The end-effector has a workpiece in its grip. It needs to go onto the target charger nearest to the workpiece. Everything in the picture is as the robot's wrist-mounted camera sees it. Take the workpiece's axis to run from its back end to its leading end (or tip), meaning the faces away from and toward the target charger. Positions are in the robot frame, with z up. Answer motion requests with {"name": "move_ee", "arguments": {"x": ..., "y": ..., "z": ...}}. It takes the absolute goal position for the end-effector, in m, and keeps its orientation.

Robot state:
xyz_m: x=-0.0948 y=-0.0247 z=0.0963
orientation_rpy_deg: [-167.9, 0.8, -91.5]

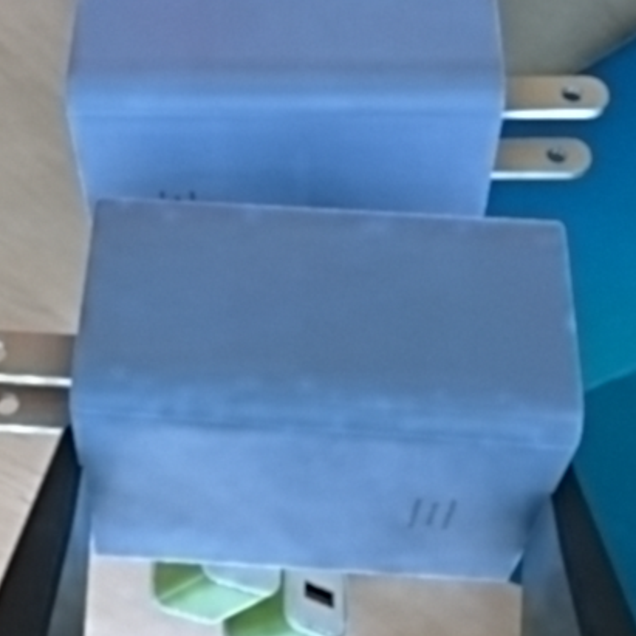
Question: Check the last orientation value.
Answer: [-167.9, 0.8, -91.5]

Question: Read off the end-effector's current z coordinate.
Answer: 0.0963

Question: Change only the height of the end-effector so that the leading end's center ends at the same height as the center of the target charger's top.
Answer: {"name": "move_ee", "arguments": {"x": -0.0948, "y": -0.0247, "z": 0.0821}}
